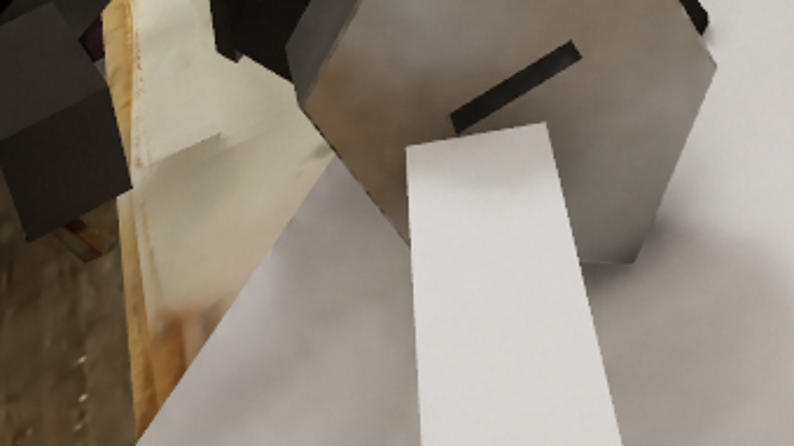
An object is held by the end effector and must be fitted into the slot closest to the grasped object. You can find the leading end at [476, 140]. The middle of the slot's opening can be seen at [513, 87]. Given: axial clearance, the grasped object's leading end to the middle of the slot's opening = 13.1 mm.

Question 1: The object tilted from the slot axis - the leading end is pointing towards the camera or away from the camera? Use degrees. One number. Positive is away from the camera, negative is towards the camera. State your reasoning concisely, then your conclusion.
If it were straight, the object would be seen about 33° from end-on
It's seen about 22° from end-on
Its rear end leans 33 - 22 = 11° towards the camera, so its leading end points away from the camera
So: 11

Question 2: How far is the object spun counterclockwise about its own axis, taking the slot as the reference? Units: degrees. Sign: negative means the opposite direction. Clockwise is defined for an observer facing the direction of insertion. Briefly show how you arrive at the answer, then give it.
Across its leading end, its midline runs from [407, 153] to [546, 128]
Matched to the slot, that would run from [416, 175] to [537, 105]
So it's rolled about 22° clockwise
So: -22

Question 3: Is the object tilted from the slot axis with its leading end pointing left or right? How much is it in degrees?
right, 4°

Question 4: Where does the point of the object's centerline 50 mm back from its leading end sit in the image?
[496, 274]

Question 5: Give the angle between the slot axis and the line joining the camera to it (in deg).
32°

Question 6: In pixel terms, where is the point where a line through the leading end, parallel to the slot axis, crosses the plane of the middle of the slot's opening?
[462, 102]

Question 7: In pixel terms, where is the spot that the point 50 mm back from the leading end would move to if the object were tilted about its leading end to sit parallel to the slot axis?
[541, 315]

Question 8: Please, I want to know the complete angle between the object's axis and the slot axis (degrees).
12°
